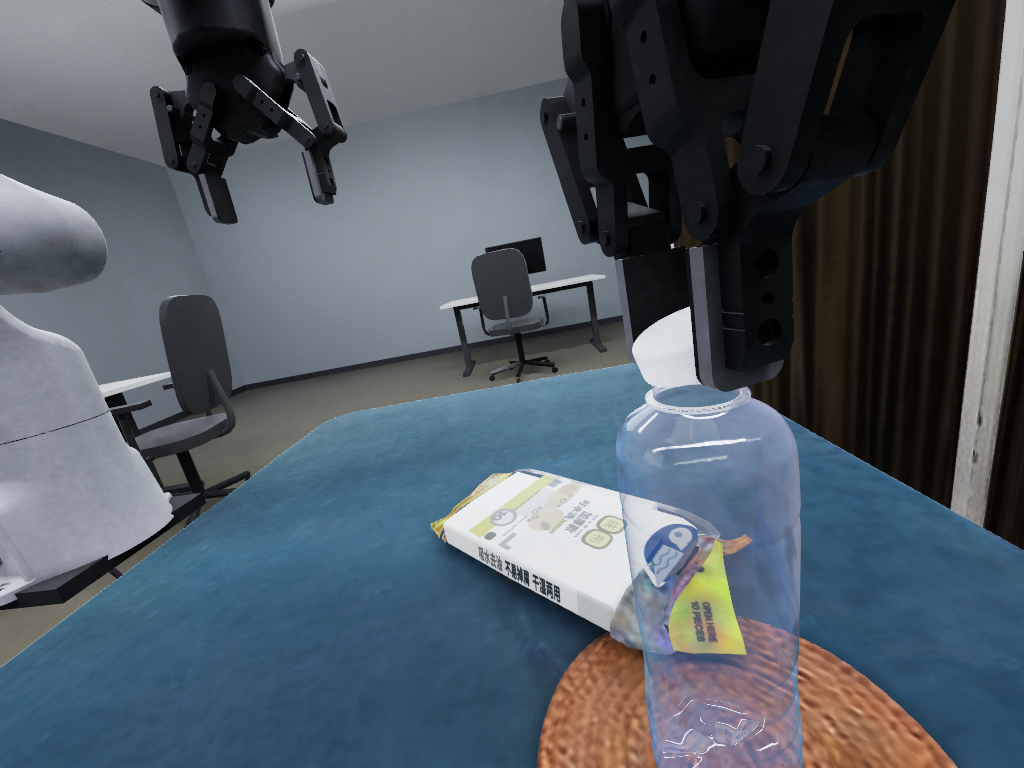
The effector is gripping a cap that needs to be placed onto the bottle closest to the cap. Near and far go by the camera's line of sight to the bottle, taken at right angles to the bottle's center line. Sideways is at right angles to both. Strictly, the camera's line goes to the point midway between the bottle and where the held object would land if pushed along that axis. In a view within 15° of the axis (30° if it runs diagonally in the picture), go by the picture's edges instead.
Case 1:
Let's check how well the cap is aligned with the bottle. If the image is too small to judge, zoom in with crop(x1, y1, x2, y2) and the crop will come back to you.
crop(600, 240, 820, 460)
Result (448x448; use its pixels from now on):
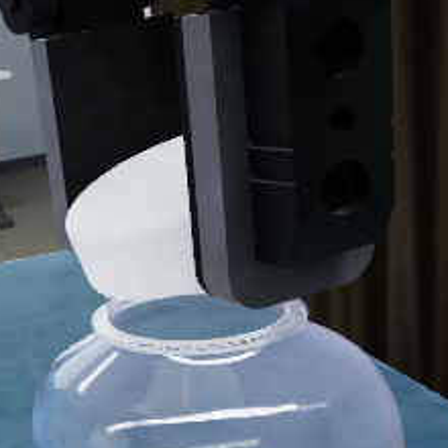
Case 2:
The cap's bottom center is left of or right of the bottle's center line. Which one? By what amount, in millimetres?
0.2 mm right
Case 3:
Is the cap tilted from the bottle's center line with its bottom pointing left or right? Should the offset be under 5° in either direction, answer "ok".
right
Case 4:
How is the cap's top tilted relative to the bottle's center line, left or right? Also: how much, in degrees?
17° left
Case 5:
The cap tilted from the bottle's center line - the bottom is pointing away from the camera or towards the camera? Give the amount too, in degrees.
12° away
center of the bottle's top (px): [194, 311]
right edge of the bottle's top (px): [307, 304]
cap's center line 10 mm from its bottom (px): [164, 184]
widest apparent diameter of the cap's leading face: 228 px
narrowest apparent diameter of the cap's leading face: 91 px
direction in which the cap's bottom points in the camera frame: [0.51, 0.81, 0.30]
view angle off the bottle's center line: 71°
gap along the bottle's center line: 11.5 mm
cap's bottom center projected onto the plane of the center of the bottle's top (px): [195, 311]
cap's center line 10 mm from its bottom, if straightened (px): [184, 175]
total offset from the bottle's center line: 0.3 mm
